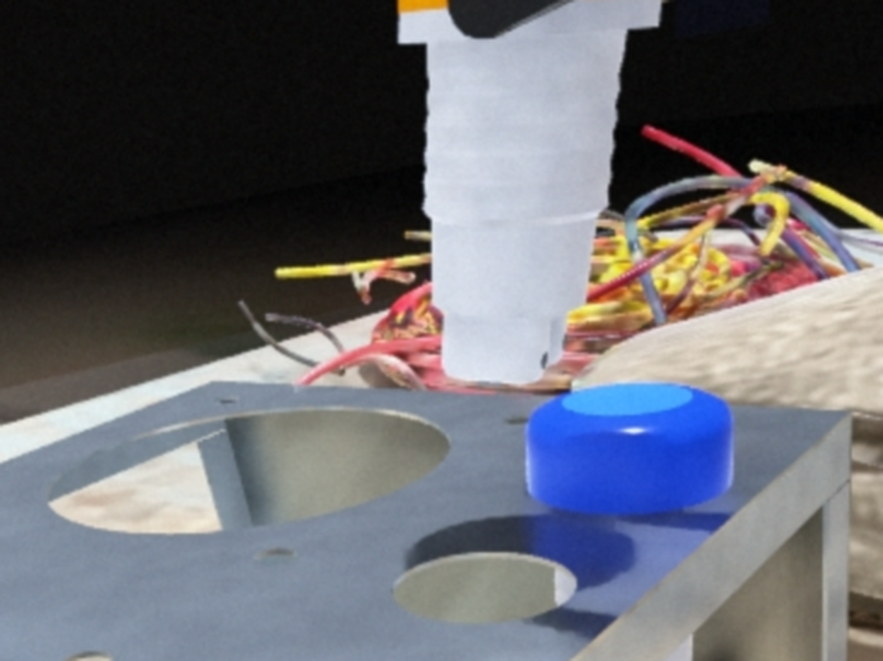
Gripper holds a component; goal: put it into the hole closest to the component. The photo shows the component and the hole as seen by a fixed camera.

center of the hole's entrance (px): [482, 585]
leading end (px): [503, 372]
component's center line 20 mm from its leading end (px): [513, 203]
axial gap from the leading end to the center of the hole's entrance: 23.0 mm
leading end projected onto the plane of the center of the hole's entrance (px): [510, 546]
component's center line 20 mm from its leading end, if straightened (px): [495, 204]
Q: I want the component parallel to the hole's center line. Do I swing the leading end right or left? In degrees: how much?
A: 6° right
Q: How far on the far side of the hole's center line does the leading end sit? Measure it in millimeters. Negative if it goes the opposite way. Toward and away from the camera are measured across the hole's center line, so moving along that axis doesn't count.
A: 12.4
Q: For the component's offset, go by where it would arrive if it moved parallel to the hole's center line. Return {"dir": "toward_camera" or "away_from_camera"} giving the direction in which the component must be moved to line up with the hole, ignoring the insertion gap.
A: {"dir": "toward_camera"}
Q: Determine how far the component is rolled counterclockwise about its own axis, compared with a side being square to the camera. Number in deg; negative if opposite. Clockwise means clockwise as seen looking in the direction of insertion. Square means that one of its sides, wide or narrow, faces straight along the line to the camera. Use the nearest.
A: -15
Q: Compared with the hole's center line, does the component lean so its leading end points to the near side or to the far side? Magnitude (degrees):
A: 2° to the far side
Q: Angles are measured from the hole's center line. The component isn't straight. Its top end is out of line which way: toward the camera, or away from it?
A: toward
